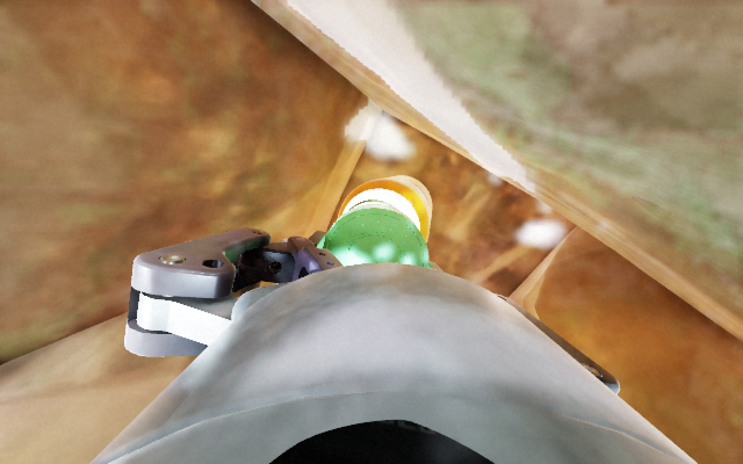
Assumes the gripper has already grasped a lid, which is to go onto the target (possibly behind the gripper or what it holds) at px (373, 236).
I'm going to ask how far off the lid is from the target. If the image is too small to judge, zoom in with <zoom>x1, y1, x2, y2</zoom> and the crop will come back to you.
<zoom>300, 150, 460, 310</zoom>
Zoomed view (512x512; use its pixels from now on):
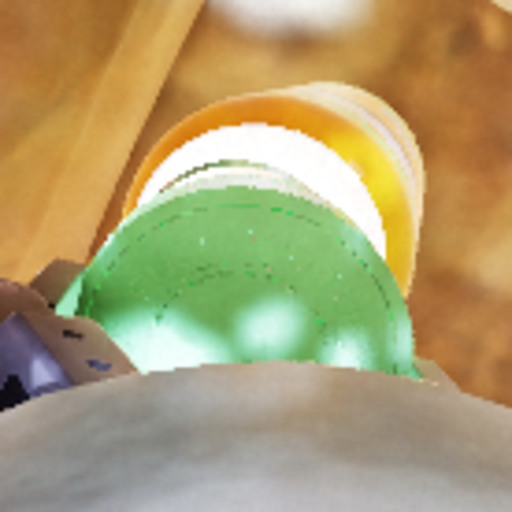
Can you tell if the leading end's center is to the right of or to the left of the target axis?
Right
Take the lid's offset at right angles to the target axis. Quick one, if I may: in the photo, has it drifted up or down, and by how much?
Down, 4.2 mm
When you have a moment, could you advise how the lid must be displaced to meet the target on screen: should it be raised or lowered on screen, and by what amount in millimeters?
Raised, 4.2 mm
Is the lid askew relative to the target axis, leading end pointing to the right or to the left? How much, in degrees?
13 degrees left
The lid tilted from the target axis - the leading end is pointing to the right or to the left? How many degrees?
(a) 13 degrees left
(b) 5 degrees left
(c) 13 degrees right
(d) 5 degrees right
a
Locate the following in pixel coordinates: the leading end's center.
(238, 331)
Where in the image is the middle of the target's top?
(236, 276)
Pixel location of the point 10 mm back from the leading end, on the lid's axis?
(238, 347)
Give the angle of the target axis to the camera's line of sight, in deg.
19
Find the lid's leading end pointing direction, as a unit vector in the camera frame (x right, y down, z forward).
[0.01, -0.24, 0.97]
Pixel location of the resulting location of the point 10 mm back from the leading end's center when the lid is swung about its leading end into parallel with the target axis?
(227, 345)
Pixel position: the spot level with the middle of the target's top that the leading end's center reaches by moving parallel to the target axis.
(268, 294)
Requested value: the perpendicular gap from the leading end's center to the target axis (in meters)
0.0096
